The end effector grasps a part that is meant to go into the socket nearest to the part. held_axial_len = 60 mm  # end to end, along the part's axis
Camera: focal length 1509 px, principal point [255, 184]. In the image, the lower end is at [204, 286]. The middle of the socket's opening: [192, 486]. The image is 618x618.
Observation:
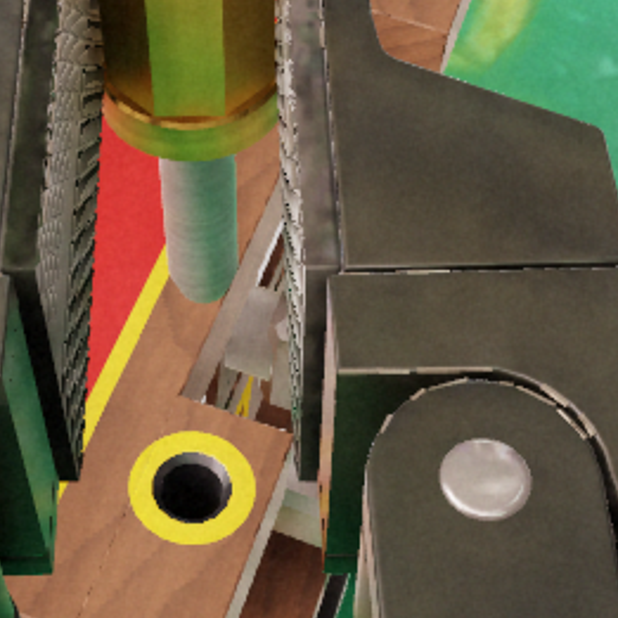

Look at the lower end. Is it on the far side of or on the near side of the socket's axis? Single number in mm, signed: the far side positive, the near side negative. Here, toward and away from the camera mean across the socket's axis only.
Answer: 1.6
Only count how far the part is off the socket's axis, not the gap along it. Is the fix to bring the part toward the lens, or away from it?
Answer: Toward the lens, 1.6 mm.
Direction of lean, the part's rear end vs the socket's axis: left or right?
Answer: Left
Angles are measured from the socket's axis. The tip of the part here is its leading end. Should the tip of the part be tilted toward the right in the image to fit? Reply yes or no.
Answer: no
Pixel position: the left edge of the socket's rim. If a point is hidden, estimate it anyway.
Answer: [156, 484]
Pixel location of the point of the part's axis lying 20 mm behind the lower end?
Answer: [195, 130]
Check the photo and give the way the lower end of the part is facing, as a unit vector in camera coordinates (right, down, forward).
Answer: [0.01, 0.65, 0.76]
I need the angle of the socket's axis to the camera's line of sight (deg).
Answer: 28.9
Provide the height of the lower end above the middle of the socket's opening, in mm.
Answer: 32.6
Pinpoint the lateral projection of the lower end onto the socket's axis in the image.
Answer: [207, 301]
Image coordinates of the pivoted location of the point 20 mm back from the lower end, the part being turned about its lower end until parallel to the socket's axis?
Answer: [216, 131]
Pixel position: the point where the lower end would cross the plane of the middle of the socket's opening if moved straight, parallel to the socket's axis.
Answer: [189, 472]
